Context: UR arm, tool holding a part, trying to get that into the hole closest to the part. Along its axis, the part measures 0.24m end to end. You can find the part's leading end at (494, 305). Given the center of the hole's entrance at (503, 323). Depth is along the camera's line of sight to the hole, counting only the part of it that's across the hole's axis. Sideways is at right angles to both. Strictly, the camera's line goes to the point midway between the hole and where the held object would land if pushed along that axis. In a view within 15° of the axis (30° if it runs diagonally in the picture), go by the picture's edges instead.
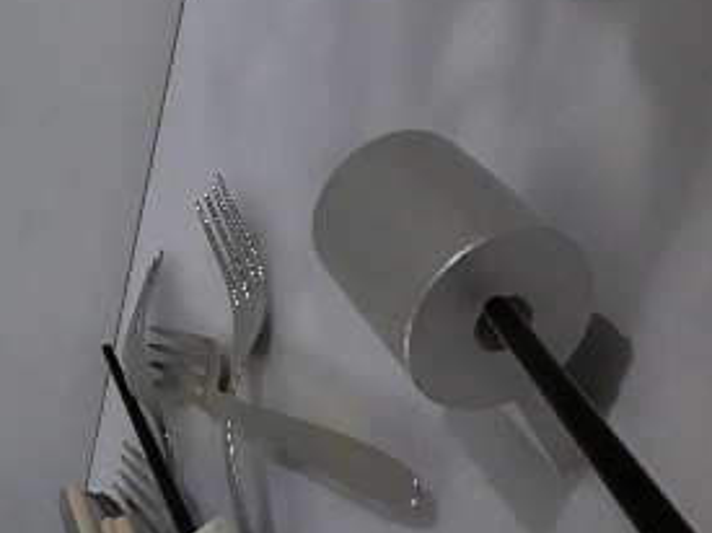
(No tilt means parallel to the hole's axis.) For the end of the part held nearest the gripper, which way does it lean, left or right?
left
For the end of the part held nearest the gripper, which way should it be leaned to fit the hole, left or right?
right
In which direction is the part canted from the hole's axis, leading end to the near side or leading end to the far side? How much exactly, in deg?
7.3° to the far side
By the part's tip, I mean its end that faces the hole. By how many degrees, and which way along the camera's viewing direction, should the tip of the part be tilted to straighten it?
7.3° toward the camera
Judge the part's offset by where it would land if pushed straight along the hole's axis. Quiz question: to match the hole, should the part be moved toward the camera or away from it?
Away from it
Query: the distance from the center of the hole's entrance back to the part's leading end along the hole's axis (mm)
2.7
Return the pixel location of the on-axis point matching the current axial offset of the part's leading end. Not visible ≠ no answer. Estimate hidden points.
(512, 332)
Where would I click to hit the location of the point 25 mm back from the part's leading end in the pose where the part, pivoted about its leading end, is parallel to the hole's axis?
(583, 395)
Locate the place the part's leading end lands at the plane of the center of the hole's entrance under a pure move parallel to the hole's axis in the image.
(486, 297)
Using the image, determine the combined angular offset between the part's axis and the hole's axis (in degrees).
8.7
